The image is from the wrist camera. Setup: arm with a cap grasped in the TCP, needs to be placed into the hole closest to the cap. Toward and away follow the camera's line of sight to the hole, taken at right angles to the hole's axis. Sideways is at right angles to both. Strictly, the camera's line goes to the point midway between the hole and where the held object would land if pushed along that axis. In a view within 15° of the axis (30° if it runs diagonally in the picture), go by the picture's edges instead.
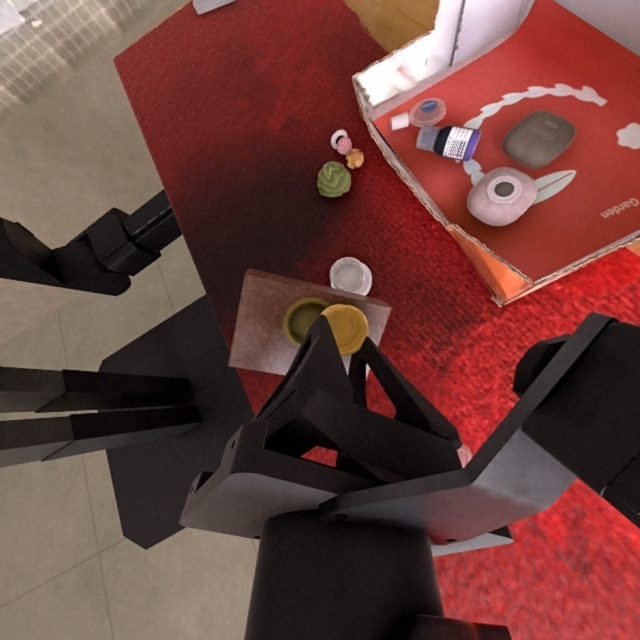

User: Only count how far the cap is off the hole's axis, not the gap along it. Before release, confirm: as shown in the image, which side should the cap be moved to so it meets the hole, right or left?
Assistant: Left
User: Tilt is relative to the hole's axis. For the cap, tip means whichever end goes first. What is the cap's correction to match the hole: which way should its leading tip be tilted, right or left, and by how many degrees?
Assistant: Right, 9.8 degrees
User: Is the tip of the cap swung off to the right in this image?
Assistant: No.
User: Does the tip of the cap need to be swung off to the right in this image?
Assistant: Yes.
